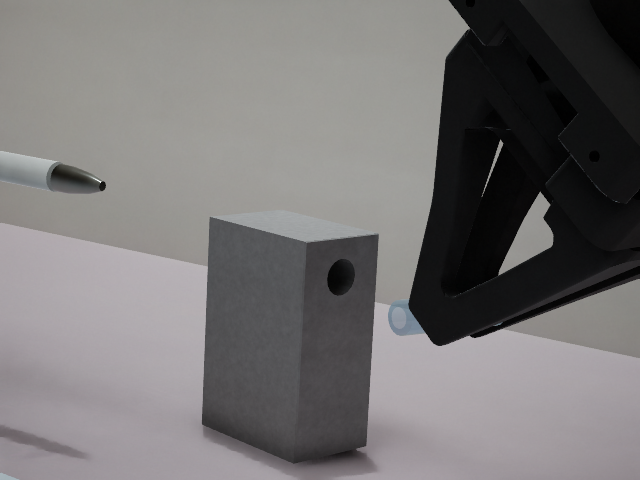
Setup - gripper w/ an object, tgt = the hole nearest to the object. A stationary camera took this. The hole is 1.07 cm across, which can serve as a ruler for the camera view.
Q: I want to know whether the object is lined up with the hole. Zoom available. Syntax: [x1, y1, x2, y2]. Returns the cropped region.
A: [280, 210, 440, 370]
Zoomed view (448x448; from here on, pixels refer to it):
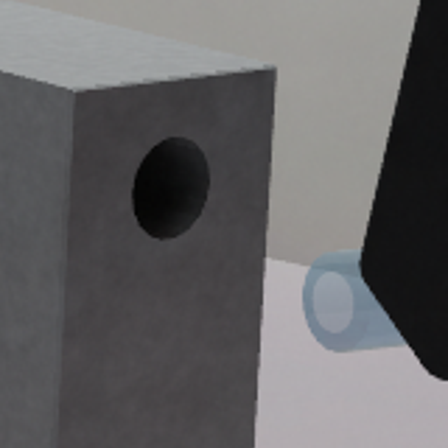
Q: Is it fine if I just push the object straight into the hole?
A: Not yet. Swing the object's tail end 17° down in the image, pivoting on its leading end. Shift the object 6.4 mm up in the image and 2.0 mm towards the camera. Then slide it straight in.
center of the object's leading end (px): (333, 302)
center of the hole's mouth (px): (171, 188)
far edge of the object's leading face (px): (367, 311)
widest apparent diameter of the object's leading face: 101 px
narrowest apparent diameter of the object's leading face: 68 px
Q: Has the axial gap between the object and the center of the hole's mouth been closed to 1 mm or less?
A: no
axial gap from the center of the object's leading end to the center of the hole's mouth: 23.9 mm
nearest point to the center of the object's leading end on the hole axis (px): (337, 235)
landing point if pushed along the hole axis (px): (167, 253)
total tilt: 17°
